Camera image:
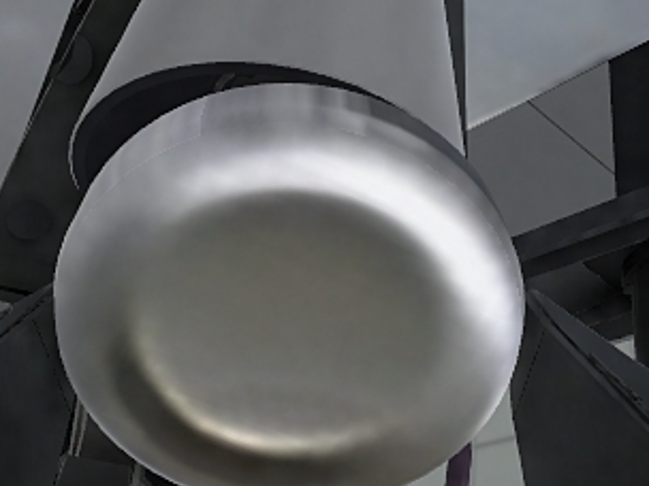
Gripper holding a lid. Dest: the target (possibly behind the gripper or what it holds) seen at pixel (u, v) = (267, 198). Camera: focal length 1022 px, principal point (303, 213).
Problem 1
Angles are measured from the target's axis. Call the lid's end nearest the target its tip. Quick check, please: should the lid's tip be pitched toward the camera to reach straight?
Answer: Yes
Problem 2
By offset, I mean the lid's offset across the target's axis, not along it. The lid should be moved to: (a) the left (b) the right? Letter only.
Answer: a
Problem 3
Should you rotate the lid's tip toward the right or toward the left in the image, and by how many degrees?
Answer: Toward the right, 2°
